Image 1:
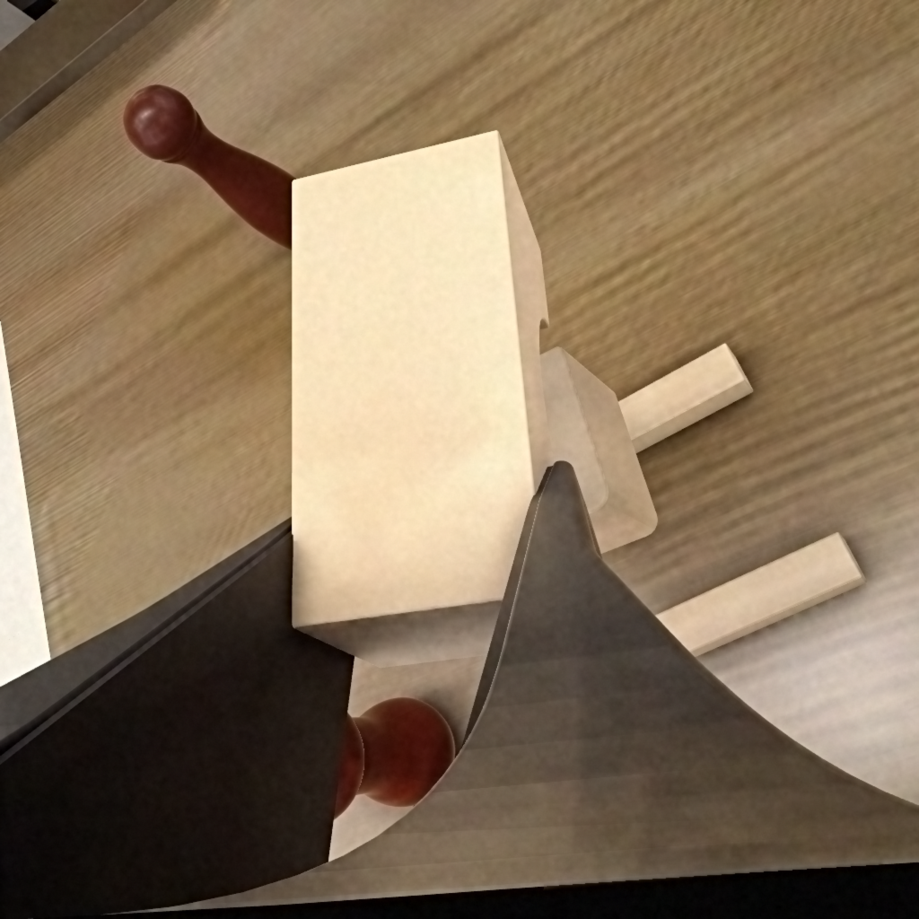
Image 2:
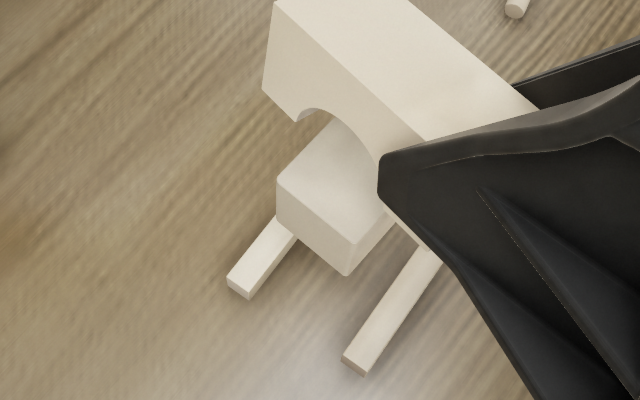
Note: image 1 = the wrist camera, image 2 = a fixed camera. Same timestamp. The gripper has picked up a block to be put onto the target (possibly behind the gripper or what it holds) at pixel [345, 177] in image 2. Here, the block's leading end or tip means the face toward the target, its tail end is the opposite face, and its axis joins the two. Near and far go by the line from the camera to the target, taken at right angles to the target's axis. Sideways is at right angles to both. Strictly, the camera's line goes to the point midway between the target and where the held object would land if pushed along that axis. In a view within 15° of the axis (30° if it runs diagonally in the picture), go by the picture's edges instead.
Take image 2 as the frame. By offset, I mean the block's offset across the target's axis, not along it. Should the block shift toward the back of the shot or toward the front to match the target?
Toward the back

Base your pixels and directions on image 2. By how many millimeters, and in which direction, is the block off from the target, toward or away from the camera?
1 mm toward the camera

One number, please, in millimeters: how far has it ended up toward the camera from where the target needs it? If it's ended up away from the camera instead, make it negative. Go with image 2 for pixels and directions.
+1 mm

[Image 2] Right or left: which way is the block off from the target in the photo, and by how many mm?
Right, 7 mm

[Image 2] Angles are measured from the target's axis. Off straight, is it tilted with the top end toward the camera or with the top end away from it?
Top away

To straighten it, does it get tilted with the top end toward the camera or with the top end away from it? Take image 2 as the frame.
Top toward

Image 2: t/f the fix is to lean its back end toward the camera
true

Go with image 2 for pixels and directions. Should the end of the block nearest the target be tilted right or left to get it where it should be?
right

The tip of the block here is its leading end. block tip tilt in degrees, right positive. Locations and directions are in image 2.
-3

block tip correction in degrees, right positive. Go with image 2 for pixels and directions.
3

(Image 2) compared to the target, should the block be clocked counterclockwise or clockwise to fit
counterclockwise

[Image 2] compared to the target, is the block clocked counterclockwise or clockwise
clockwise
